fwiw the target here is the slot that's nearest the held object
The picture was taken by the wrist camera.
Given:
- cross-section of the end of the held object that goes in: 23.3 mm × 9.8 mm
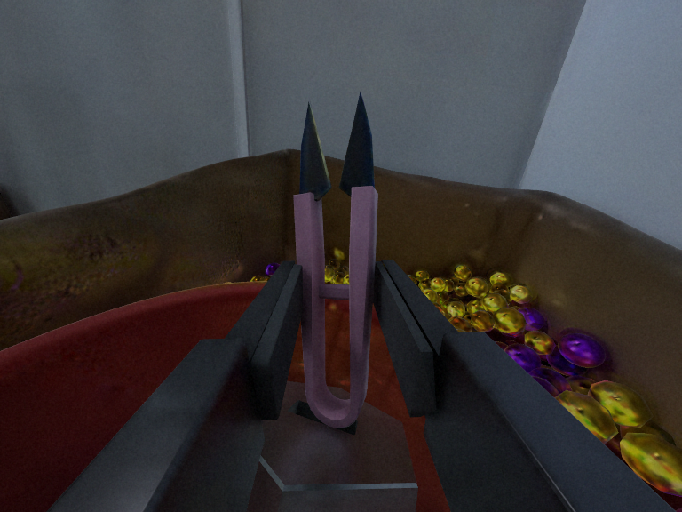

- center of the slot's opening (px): (323, 415)
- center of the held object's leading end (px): (336, 417)
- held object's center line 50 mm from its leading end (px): (335, 272)
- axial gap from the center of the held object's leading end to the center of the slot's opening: 1.8 mm
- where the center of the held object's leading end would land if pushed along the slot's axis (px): (335, 423)

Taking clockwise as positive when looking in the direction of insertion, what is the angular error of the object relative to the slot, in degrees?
9.1°

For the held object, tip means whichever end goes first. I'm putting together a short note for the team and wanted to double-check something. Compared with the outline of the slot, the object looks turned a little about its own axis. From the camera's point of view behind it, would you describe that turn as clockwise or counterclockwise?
Clockwise

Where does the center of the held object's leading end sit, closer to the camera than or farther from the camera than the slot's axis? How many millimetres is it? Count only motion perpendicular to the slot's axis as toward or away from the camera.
closer, 2.8 mm

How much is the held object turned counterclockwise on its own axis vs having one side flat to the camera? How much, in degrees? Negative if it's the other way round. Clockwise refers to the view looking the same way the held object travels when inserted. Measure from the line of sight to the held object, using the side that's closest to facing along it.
-21.9

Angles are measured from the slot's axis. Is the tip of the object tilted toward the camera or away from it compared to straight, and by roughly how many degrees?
Away from the camera, 16.0°

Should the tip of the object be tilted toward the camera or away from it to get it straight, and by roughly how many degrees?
Toward the camera, 16.0°

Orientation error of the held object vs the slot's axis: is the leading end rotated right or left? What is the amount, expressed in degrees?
right, 12.0°

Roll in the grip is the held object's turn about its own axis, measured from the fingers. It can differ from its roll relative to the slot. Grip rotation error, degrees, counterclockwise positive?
-22.4°

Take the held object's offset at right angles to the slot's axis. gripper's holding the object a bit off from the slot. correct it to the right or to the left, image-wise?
to the left
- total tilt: 19.9°
